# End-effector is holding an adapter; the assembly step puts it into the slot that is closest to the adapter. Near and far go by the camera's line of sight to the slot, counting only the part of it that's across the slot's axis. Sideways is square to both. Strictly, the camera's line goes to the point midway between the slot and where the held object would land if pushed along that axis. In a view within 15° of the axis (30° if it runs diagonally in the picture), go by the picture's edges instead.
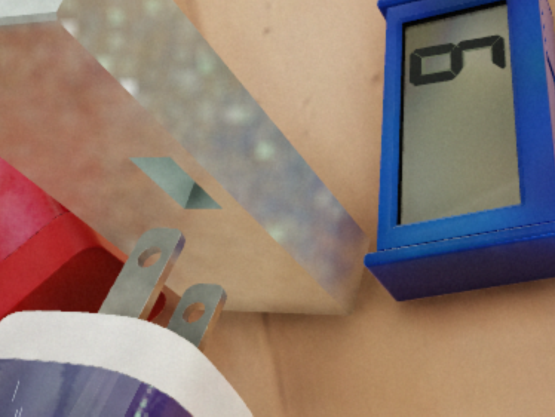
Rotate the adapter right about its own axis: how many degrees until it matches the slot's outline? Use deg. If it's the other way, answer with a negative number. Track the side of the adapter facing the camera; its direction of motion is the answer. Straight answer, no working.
-1
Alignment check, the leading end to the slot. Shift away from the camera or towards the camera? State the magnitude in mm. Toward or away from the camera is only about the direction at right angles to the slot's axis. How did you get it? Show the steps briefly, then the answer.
Leading end at [189, 258], slot at [177, 184]
Gap along the axis ≈ 10.9 mm
Pushed straight in, it lands at [214, 188]
Its miss has a component of 7.4 px towards the camera
Scale that way ≈ 2.91 px/mm
Offset = 7.4 / 2.91 = 2.5 mm
So: 2.5 mm away
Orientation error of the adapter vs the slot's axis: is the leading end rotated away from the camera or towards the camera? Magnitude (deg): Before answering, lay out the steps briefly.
If it were straight, the adapter would be seen about 70° from end-on
It's seen about 63° from end-on
Its rear end leans 70 - 63 = 7° towards the camera, so its leading end points away from the camera
So: 7° away
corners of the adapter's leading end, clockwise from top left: [145, 226], [185, 227], [231, 289], [193, 288]
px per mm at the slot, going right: 7.2
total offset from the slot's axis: 5.7 mm
